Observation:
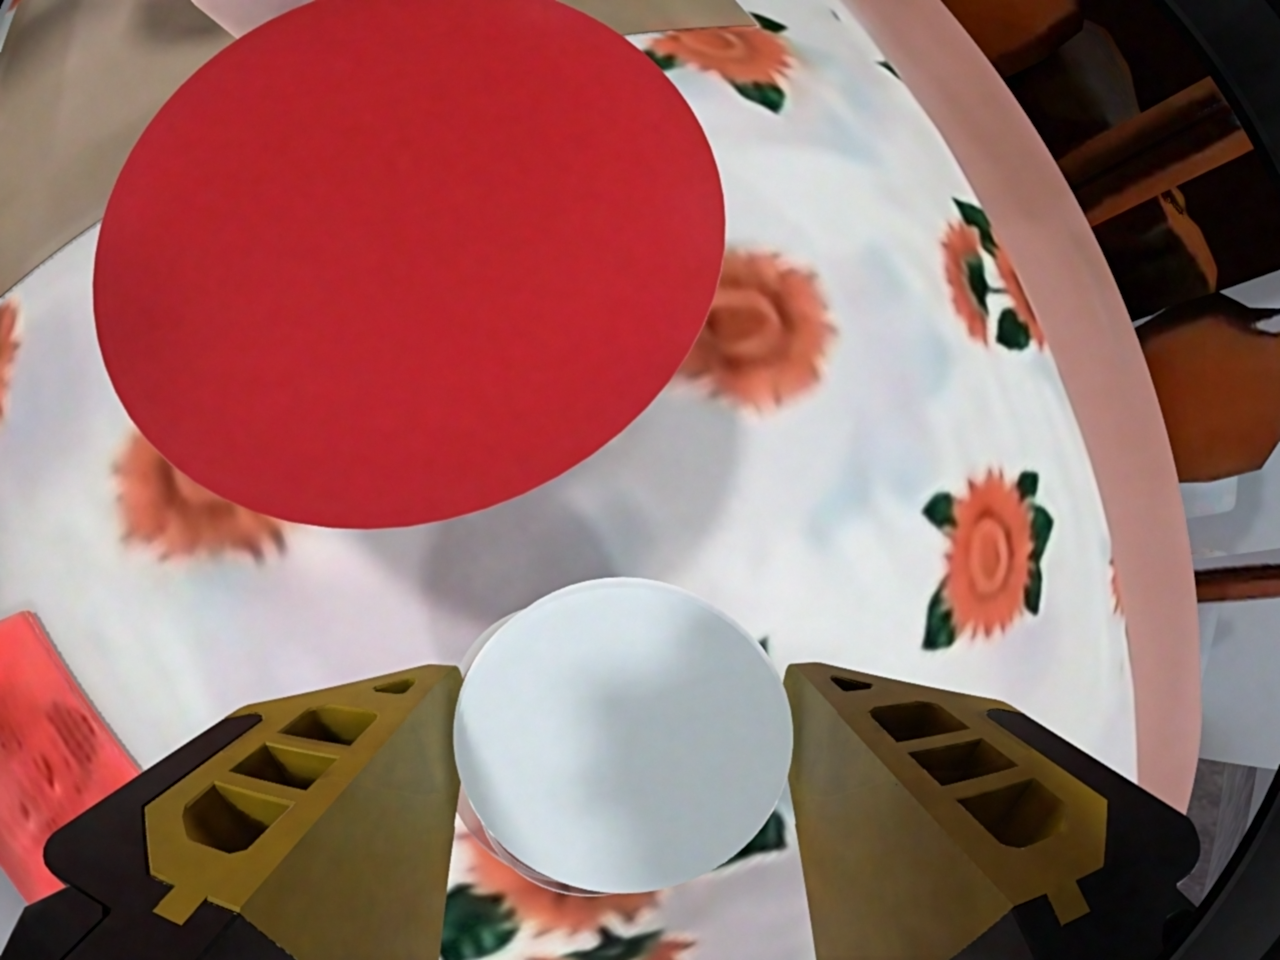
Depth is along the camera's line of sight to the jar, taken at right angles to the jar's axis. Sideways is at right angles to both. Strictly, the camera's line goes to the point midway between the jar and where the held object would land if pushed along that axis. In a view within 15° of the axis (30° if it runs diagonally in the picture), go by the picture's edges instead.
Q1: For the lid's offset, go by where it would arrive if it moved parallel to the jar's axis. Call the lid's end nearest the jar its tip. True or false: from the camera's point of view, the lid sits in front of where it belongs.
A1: True

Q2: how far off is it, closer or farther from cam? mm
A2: closer, 13.4 mm

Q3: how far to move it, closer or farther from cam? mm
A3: farther, 13.4 mm

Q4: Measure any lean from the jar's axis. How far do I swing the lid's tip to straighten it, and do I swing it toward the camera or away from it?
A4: 9°, toward the camera

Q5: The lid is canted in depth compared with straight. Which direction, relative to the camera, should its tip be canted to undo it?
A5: Toward the camera

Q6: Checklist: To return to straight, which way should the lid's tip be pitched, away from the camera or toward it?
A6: The tip should be pitched 9° toward the camera.

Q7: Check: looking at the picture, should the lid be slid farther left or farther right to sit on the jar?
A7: Farther left

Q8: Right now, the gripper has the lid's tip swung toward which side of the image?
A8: Right

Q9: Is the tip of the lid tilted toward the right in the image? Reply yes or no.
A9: yes

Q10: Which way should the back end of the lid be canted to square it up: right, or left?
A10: It should be canted right.
